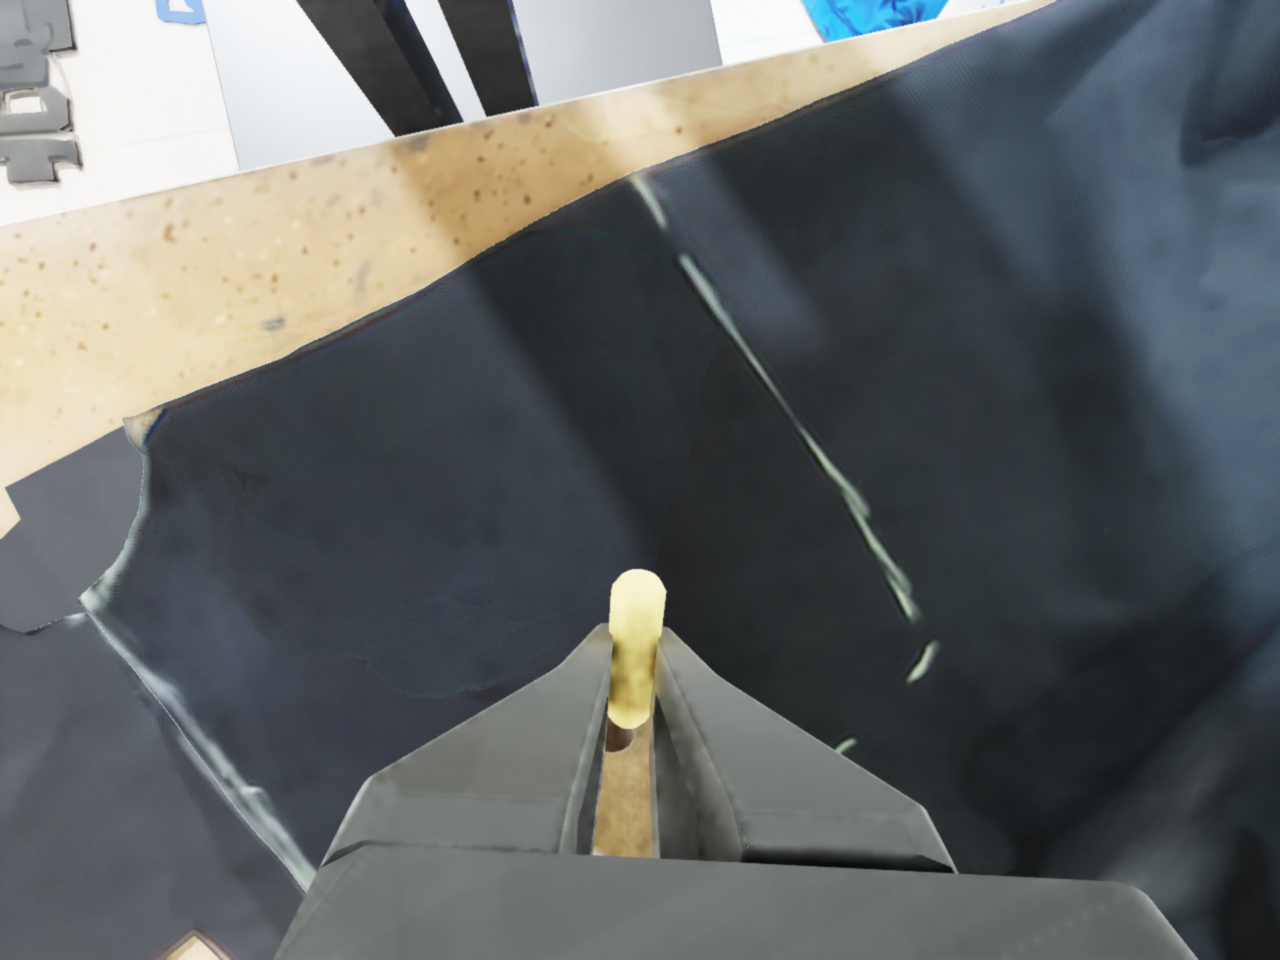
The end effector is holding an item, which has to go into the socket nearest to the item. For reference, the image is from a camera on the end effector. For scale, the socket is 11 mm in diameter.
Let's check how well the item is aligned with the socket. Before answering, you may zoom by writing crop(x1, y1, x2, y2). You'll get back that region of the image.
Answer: crop(470, 510, 770, 810)
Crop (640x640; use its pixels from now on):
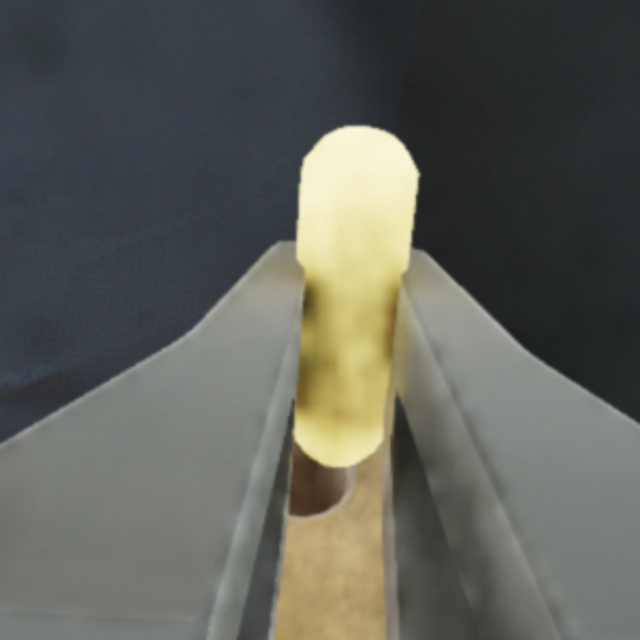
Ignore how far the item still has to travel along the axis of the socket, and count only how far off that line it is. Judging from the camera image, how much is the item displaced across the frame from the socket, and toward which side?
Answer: 4 mm toward the right
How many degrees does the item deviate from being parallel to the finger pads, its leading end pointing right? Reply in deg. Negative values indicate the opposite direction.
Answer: 0
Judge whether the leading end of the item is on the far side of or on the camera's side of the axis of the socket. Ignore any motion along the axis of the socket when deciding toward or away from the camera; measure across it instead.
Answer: Camera's side
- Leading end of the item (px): (336, 441)
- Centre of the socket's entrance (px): (301, 472)
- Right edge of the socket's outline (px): (351, 474)
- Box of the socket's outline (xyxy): [251, 429, 351, 517]
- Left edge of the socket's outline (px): (252, 469)
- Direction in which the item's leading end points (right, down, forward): [-0.07, 0.85, 0.52]
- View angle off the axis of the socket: 36°
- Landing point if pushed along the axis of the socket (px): (330, 528)
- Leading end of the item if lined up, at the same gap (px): (306, 385)
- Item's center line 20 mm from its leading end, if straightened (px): (346, 304)
